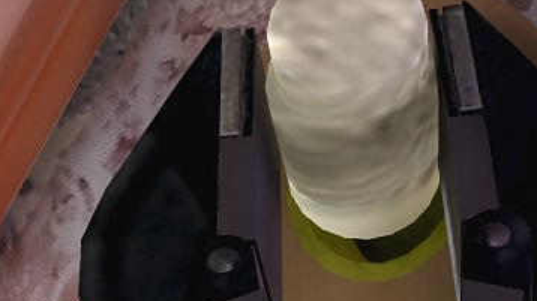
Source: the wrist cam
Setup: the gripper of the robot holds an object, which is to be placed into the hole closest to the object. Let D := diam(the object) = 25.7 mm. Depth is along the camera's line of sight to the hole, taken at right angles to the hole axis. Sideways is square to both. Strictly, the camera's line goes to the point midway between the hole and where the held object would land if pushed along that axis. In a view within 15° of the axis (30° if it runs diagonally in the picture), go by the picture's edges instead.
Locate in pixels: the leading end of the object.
(364, 173)
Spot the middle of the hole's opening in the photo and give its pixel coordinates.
(375, 179)
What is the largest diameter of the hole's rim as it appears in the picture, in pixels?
169
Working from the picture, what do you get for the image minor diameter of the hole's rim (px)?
147
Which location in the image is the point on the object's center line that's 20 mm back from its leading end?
(357, 112)
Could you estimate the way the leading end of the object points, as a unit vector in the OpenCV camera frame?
[0.08, 0.51, 0.86]
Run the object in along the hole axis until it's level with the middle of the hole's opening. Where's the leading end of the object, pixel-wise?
(377, 180)
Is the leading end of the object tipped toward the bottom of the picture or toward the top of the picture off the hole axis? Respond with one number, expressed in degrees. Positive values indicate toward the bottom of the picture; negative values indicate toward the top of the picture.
23
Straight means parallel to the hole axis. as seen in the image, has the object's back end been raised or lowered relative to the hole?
it's been raised.
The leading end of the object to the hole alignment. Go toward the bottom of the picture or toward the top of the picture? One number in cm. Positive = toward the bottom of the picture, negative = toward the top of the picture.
0.00
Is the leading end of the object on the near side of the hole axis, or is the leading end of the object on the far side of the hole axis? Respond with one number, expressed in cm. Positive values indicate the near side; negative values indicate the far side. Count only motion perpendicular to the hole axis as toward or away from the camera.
0.04
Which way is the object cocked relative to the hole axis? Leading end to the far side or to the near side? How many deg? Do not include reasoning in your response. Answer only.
13° to the far side
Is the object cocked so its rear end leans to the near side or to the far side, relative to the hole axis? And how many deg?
13° to the near side
